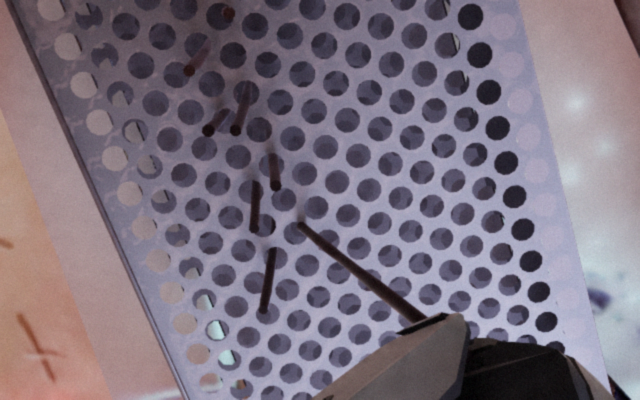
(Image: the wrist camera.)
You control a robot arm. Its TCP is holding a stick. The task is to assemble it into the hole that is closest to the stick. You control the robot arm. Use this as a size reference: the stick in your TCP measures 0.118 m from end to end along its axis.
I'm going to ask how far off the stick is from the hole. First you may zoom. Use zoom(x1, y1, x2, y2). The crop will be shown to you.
zoom(260, 180, 360, 280)
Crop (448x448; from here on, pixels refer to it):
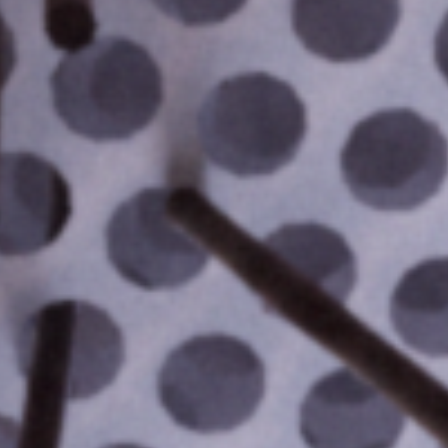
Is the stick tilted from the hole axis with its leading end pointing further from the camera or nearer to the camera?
Further
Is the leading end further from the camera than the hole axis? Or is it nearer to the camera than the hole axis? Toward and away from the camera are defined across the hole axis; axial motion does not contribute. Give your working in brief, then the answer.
Leading end at [185, 208], hole at [160, 238]
Gap along the axis ≈ 0.9 mm
Pushed straight in, it lands at [184, 204]
Its miss has a component of 30.4 px nearer to the camera
Scale that way ≈ 13.06 px/mm
Offset = 30.4 / 13.06 = 2.3 mm
Answer: Nearer
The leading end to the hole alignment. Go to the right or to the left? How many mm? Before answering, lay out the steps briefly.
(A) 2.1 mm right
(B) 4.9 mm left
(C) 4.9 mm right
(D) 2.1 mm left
Leading end at [185, 208], hole at [160, 238]
Gap along the axis ≈ 0.9 mm
Pushed straight in, it lands at [184, 204]
Its miss has a component of 29.5 px to the right
Scale that way ≈ 13.81 px/mm
Offset = 29.5 / 13.81 = 2.1 mm
Answer: D
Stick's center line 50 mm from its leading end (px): [390, 370]
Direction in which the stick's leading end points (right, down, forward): [-0.26, -0.15, 0.95]
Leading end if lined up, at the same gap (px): [160, 242]
